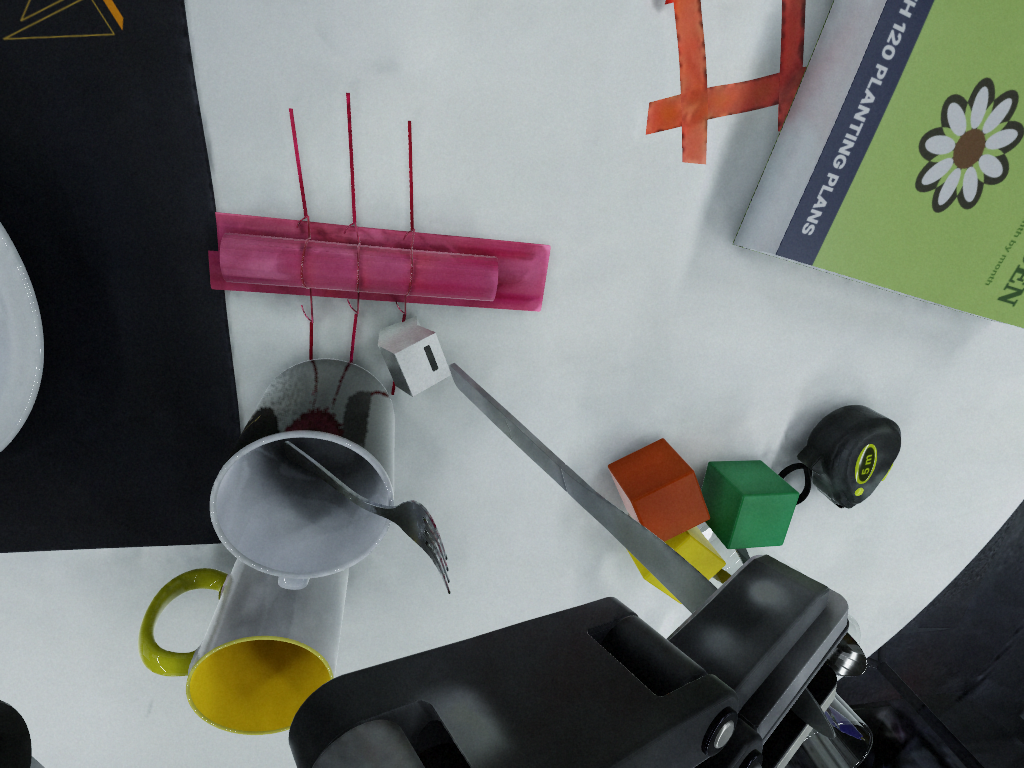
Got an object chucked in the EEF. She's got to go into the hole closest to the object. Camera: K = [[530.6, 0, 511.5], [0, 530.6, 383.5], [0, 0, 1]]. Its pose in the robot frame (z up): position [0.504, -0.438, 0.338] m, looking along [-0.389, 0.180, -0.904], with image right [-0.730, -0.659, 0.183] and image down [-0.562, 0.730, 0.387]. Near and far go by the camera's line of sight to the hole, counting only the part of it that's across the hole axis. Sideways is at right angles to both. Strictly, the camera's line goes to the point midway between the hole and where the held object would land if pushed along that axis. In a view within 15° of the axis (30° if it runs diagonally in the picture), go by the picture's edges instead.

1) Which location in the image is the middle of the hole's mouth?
(431, 358)
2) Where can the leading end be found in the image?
(454, 373)
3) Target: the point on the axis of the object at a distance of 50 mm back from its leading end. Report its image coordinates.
(492, 409)
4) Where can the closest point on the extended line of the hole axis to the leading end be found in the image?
(457, 371)
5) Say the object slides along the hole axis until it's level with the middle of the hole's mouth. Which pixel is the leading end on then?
(428, 360)
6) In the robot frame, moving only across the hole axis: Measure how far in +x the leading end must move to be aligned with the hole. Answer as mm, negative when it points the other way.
-0.5
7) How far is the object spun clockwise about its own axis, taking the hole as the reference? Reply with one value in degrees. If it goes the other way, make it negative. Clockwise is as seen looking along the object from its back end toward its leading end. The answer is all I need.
1
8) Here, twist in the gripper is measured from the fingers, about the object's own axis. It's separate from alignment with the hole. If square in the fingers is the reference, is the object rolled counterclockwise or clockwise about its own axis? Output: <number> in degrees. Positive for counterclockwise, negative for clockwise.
4
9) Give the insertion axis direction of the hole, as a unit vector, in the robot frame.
[0.26, 0.33, -0.91]
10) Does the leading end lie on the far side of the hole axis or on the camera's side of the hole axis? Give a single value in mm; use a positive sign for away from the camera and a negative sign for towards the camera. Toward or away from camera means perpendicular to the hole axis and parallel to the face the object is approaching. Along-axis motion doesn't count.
-0.9
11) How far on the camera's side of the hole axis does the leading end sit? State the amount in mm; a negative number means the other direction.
0.9
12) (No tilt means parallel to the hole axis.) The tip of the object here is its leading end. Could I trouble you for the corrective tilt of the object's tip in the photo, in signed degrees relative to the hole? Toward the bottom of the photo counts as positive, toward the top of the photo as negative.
+7°
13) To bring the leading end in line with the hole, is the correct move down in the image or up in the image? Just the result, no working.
up
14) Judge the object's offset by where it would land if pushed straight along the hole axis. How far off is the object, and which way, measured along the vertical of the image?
2.0 mm toward the bottom
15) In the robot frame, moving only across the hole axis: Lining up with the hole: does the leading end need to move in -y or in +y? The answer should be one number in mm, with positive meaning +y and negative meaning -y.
-1.9
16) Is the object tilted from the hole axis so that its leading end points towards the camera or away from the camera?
away
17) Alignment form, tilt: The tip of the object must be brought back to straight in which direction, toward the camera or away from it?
The tip must be brought back 5° toward the camera.
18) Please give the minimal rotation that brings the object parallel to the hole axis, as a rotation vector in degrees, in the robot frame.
[8, -4, 1]
